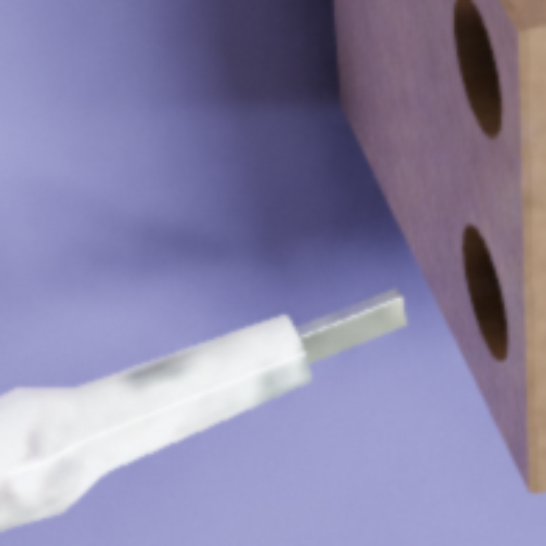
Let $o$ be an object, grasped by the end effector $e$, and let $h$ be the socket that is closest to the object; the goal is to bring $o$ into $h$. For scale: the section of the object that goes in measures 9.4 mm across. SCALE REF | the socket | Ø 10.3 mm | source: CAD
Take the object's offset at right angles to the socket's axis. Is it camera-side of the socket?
No.

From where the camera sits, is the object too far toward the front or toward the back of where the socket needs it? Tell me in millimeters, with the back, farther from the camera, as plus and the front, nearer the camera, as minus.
+2.8 mm

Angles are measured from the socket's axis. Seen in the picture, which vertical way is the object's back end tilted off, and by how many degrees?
Down, 8°

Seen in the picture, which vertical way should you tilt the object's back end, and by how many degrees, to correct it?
Up, 8°

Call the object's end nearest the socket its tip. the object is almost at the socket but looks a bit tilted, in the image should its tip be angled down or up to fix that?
its tip should be angled down.
